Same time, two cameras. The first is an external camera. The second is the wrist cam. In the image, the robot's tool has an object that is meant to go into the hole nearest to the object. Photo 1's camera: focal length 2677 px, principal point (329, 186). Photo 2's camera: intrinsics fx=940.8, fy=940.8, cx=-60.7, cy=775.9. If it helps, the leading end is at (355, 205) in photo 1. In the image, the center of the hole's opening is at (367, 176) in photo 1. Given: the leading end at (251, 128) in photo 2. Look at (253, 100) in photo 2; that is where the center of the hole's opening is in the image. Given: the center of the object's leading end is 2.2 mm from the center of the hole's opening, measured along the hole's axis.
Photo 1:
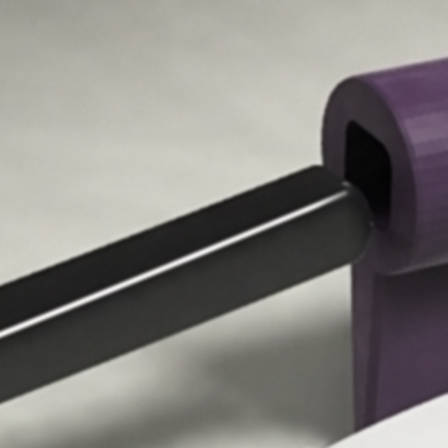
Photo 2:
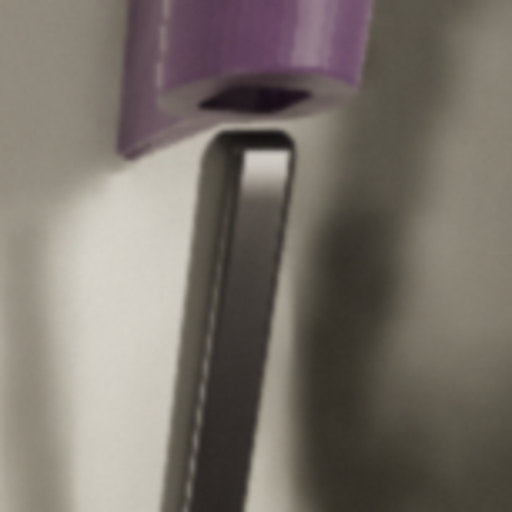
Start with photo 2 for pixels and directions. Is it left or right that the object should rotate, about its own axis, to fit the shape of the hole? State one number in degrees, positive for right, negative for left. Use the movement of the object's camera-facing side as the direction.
2

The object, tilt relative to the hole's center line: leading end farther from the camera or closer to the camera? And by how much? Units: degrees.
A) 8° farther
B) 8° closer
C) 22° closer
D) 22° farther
B

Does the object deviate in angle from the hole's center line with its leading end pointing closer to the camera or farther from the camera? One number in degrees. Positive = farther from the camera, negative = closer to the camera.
-8

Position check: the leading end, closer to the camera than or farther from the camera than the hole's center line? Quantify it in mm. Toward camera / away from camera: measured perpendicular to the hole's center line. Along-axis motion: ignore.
farther, 3 mm

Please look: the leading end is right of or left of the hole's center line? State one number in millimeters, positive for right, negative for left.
0
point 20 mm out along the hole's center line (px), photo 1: (202, 211)
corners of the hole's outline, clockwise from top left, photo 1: (345, 113), (392, 150), (389, 239), (343, 200)
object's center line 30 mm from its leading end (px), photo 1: (113, 299)
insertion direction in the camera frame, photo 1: [0.88, -0.19, 0.43]
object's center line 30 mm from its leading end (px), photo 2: (215, 396)
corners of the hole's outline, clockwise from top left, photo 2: (190, 108), (235, 84), (322, 92), (270, 115)
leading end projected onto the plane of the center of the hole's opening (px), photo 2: (254, 106)
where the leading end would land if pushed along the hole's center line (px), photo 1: (373, 201)
